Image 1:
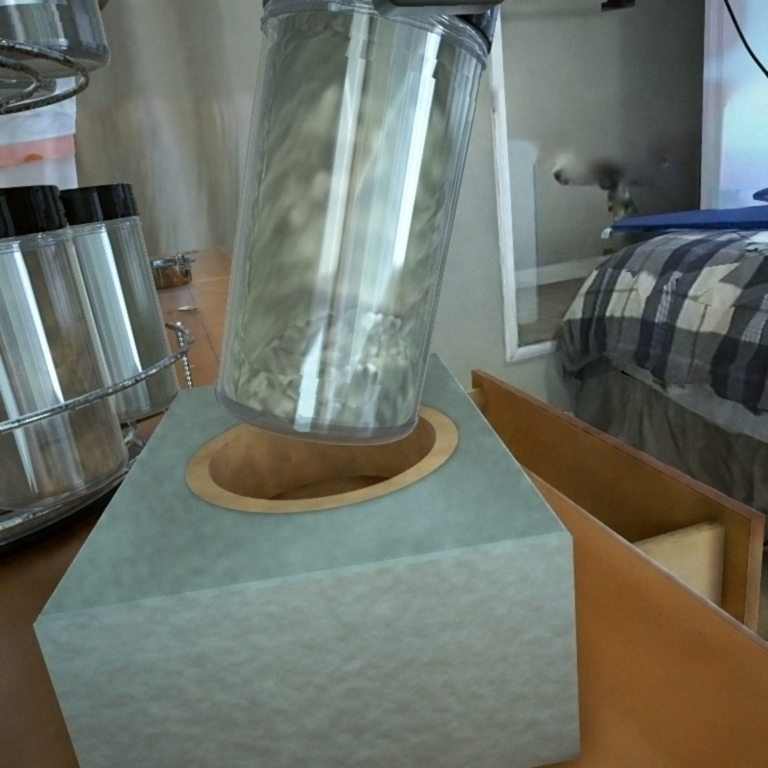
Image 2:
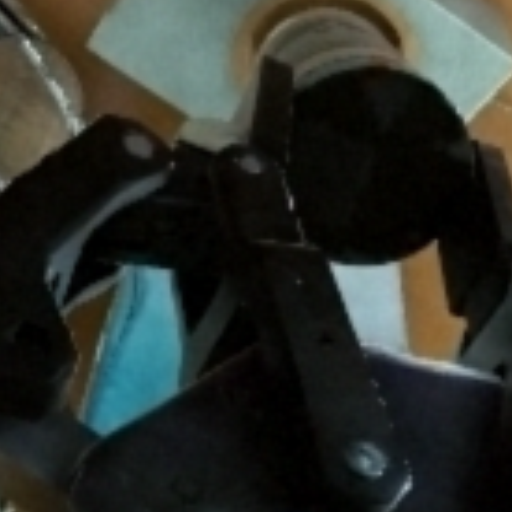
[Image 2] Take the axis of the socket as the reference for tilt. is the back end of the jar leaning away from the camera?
no
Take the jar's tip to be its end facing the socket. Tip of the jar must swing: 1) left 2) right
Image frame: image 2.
2
